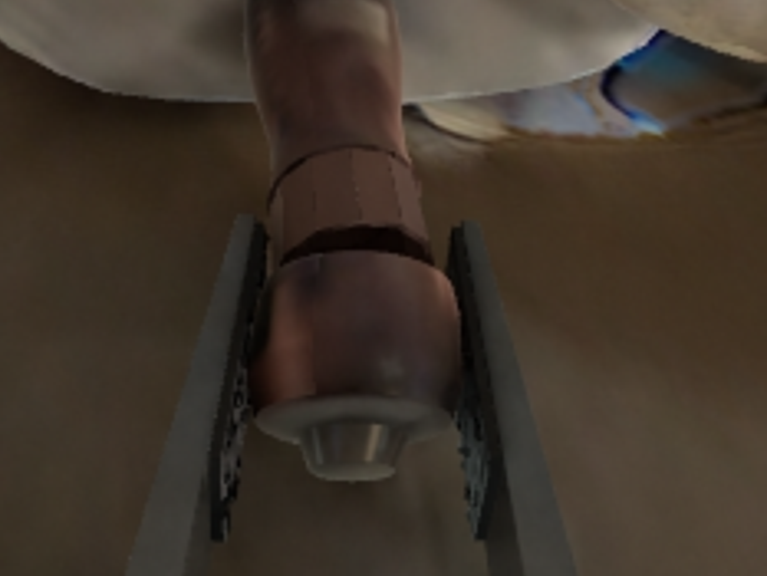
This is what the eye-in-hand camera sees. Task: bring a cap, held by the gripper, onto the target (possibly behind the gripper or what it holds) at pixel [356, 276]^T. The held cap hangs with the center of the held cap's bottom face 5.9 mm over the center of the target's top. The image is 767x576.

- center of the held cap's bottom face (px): x=358, y=293
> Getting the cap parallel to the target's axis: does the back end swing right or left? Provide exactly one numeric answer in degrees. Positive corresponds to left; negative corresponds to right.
-10
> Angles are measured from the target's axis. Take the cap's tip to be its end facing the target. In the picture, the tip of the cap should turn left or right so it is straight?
left
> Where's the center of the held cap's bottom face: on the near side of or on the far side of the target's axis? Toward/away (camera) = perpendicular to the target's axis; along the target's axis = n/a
near side
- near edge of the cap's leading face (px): x=348, y=250
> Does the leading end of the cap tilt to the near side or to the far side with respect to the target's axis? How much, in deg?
12 degrees to the near side
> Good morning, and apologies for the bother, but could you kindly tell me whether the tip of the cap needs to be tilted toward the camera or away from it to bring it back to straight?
Away
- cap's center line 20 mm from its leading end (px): x=354, y=403
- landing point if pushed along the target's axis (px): x=354, y=269
